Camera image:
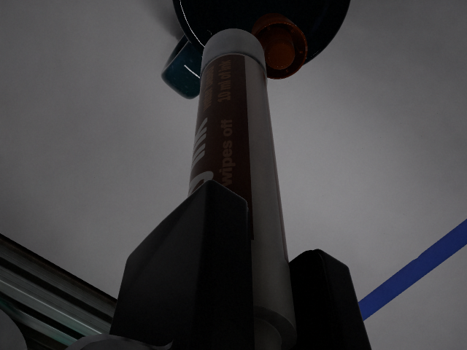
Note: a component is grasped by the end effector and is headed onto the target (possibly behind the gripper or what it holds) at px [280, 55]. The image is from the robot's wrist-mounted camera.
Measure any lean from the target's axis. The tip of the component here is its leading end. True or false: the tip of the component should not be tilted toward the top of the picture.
True
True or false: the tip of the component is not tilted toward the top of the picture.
False
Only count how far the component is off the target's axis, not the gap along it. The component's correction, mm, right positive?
13.8 mm
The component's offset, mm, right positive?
-13.8 mm
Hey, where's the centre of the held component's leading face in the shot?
(233, 58)
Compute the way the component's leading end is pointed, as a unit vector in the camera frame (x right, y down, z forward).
[0.00, -0.61, 0.79]
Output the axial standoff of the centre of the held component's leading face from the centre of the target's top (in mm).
3.3
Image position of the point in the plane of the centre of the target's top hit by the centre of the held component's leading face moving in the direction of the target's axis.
(233, 55)
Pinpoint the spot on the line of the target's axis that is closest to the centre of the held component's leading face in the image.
(281, 58)
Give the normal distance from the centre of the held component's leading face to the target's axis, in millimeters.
13.8
